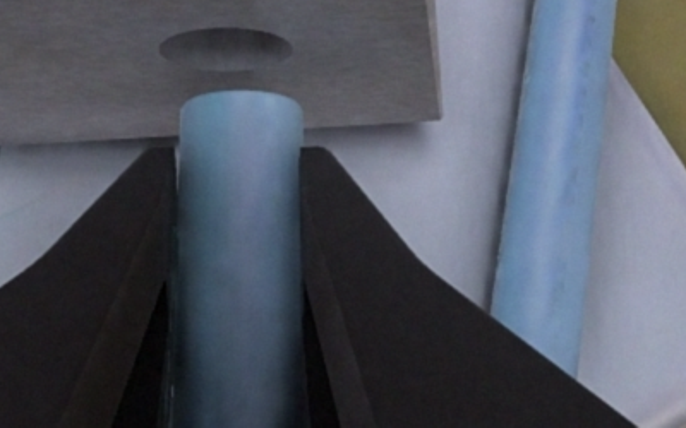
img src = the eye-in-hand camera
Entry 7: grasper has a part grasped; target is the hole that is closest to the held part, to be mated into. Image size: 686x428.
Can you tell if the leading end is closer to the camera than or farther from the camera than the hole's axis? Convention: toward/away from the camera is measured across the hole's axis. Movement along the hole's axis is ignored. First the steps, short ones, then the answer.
Leading end at x=241, y=107, hole at x=226, y=50
Gap along the axis ≈ 5.3 mm
Pushed straight in, it lands at x=241, y=62
Its miss has a component of 11.8 px farther from the camera
Scale that way ≈ 2.82 px/mm
Offset = 11.8 / 2.82 = 4.2 mm
So: Farther
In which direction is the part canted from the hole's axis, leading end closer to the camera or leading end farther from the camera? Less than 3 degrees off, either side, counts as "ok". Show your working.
If it were straight, the part would be seen about 74° from end-on
It's seen about 74° from end-on
Its back end leans 74 - 74 = 0°
So: ok
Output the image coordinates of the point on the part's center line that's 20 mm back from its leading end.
x=240, y=288
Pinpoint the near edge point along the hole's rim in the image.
x=225, y=27
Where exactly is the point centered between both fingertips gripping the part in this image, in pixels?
x=237, y=192
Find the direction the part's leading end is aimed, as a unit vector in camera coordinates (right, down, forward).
[0.00, -0.93, 0.36]
